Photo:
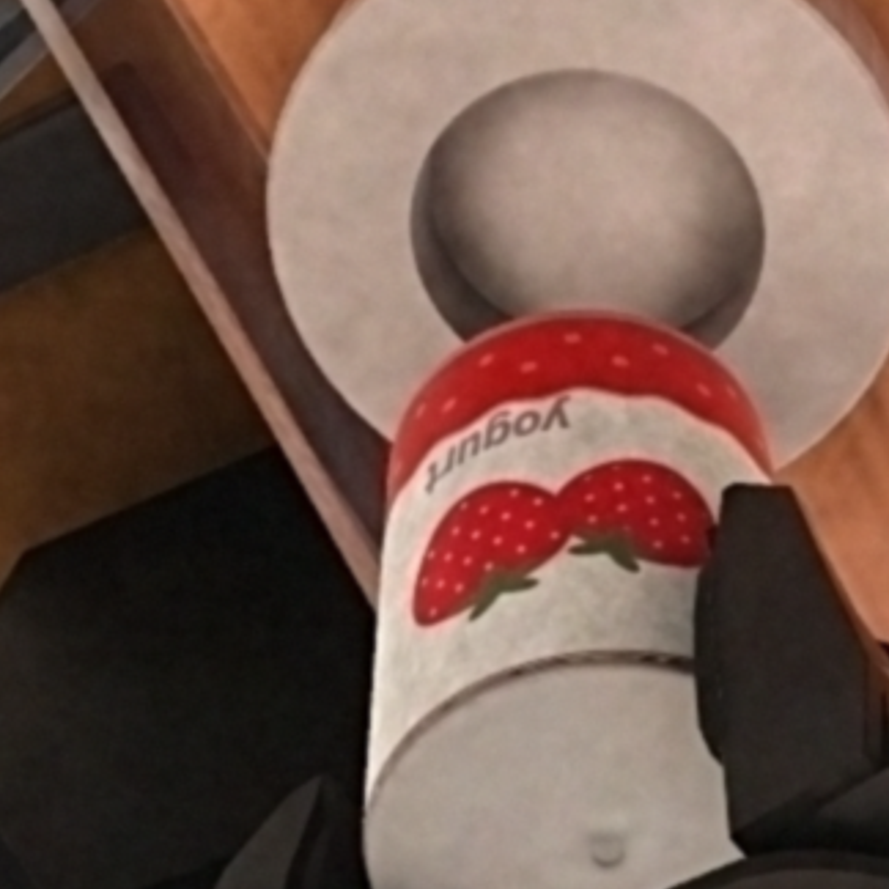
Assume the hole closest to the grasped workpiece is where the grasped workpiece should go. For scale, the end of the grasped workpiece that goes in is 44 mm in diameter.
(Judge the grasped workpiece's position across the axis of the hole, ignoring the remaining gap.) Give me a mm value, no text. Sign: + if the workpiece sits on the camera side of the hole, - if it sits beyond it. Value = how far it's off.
-14.1
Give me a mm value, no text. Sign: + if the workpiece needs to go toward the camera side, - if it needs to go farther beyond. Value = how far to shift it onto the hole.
14.1
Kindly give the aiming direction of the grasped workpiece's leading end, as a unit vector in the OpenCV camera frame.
[-0.03, -0.47, 0.88]
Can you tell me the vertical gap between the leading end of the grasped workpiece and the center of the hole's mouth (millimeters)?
31.2
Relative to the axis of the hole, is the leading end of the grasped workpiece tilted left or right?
left
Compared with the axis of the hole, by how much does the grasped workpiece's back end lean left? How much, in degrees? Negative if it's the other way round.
-10
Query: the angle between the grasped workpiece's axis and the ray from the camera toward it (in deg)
36
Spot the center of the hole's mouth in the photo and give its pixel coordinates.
[585, 236]
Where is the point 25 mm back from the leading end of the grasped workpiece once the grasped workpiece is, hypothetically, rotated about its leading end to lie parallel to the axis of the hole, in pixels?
[552, 590]
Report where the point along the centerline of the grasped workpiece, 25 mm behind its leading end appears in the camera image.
[589, 605]
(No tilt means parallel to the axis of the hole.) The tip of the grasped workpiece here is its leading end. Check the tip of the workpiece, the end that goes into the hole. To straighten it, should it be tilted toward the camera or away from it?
Away from it
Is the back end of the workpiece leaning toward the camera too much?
No
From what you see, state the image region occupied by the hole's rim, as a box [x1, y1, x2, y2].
[409, 69, 764, 392]
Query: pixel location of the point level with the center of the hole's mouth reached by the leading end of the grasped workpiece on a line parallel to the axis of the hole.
[605, 342]
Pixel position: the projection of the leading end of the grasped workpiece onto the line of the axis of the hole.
[555, 352]
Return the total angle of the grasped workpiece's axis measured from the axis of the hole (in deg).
10
